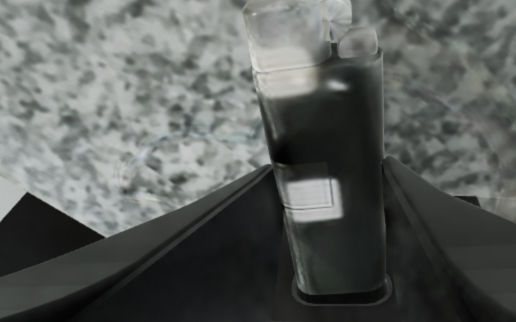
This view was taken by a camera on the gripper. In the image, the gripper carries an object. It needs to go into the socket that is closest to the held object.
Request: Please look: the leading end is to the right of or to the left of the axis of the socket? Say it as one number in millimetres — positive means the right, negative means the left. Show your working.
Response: Leading end at [341, 277], socket at [341, 283]
Gap along the axis ≈ 2.8 mm
Pushed straight in, it lands at [341, 284]
Its miss has a component of 0.4 px to the left
Scale that way ≈ 3.62 px/mm
Offset = 0.4 / 3.62 = 0.1 mm
Final answer: -0.1
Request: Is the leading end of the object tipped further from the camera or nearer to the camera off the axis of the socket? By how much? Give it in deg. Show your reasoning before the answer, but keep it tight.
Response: If it were straight, the object would be seen about 41° from end-on
It's seen about 37° from end-on
Its tail end leans 41 - 37 = 4° nearer to the camera, so its leading end points further from the camera
Final answer: further, 4 degrees
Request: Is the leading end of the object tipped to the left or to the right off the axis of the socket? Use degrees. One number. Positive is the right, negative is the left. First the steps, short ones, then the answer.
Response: Leading end at [341, 277]
50 mm back along its center line: [323, 128]
If it were straight, that would be at [342, 119]
The difference has a component of 18.8 px to the left
At about 4.66 px/mm, that's 18.8 / 4.66 = 4.0 mm
Its tail end leans asin(4.0 / 50) = 5° that way, so its leading end points to the right
Final answer: 5
